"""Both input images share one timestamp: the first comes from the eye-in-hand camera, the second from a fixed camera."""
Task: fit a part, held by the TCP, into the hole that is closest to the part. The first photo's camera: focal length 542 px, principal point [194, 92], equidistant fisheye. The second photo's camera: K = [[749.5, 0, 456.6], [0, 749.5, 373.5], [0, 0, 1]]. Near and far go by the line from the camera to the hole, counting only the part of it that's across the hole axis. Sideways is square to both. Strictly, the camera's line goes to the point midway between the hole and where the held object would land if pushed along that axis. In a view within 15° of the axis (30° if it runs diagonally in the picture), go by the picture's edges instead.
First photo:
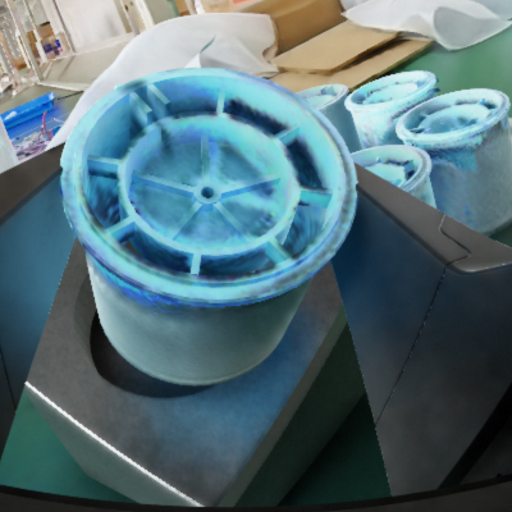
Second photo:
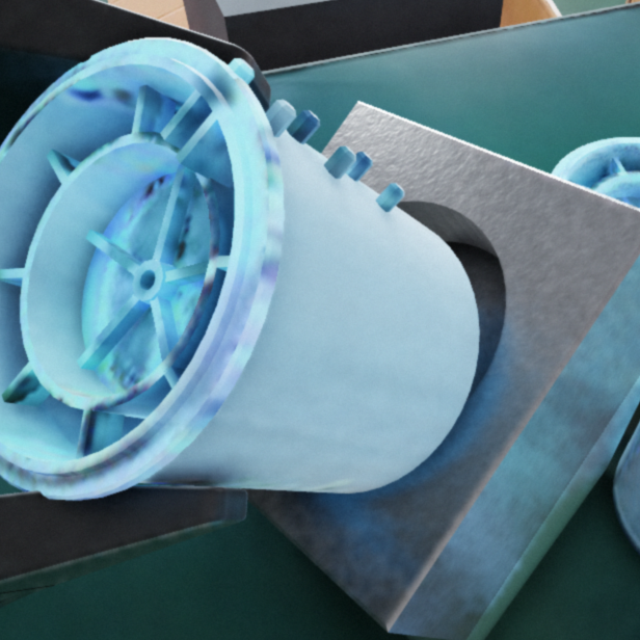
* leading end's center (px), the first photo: [194, 294]
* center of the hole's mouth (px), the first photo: [168, 306]
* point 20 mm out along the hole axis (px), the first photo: [154, 269]
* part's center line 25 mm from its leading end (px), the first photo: [200, 245]
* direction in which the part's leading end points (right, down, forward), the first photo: [-0.06, 0.74, 0.67]
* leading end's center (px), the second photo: [352, 350]
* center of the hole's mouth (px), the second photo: [374, 323]
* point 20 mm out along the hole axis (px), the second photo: [313, 275]
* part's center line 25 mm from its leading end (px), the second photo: [256, 317]
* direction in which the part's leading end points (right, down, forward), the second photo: [0.45, 0.17, 0.87]
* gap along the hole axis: 6.0 mm
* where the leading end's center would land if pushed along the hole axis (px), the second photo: [369, 362]
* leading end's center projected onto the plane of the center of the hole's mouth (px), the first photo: [197, 304]
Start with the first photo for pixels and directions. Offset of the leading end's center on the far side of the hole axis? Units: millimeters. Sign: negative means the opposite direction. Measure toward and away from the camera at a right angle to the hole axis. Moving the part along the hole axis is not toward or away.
-2.2
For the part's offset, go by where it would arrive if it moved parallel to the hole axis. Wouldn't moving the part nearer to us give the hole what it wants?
No
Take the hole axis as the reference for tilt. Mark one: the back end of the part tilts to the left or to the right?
right
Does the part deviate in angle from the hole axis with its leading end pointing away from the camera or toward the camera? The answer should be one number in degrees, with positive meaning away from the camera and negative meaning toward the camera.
5.1
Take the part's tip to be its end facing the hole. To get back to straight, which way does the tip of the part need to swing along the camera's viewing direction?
Toward the camera
